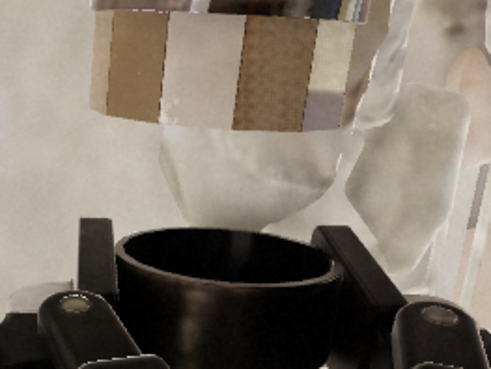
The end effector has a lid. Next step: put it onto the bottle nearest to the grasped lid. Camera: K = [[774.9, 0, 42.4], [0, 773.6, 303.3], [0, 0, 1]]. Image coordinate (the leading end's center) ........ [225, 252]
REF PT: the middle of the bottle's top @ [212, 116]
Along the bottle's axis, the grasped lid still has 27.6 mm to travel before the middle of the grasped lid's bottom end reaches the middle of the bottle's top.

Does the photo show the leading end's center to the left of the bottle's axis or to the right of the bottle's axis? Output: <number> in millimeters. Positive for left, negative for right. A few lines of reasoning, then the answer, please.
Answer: Leading end at [225, 252], bottle at [212, 116]
Gap along the axis ≈ 27.6 mm
Pushed straight on, it lands at [244, 108]
Its miss has a component of 30.9 px right
Scale that way ≈ 5.98 px/mm
Offset = 30.9 / 5.98 = 5.2 mm
=> -5.2

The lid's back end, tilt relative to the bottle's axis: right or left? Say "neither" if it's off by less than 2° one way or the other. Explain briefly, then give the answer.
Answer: Leading end at [225, 252]
10 mm back along its center line: [220, 300]
If it were straight, that would be at [219, 300]
The difference has a component of 0.9 px right
At about 5.12 px/mm, that's 0.9 / 5.12 = 0.2 mm
Its back end leans asin(0.2 / 10) = 1° that way, so its leading end points left
=> neither

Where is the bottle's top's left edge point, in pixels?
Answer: [91, 108]

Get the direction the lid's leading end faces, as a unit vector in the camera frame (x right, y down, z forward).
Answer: [0.03, -0.94, -0.33]
